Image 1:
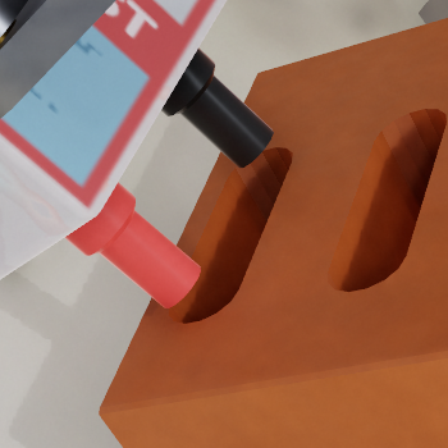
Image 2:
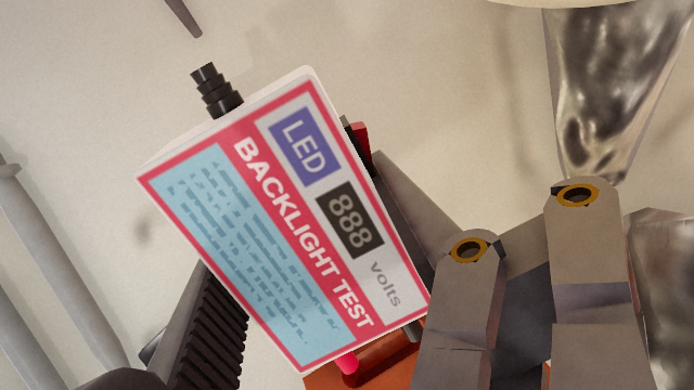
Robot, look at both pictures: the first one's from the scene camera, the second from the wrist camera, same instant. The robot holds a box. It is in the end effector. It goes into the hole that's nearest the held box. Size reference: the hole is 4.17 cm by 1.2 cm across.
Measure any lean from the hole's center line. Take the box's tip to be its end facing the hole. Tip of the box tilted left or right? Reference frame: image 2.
Right

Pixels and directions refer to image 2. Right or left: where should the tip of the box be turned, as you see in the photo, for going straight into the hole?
left

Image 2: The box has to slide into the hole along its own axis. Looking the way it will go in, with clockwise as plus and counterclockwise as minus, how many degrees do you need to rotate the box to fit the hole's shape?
-9°

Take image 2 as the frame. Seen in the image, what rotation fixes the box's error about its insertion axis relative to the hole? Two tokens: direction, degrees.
anticlockwise 9

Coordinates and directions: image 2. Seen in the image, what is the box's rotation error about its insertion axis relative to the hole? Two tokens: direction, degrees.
clockwise 9

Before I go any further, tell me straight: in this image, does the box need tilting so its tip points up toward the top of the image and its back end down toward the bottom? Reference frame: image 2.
Yes

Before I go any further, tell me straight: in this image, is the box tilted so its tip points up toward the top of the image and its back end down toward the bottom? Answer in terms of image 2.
No
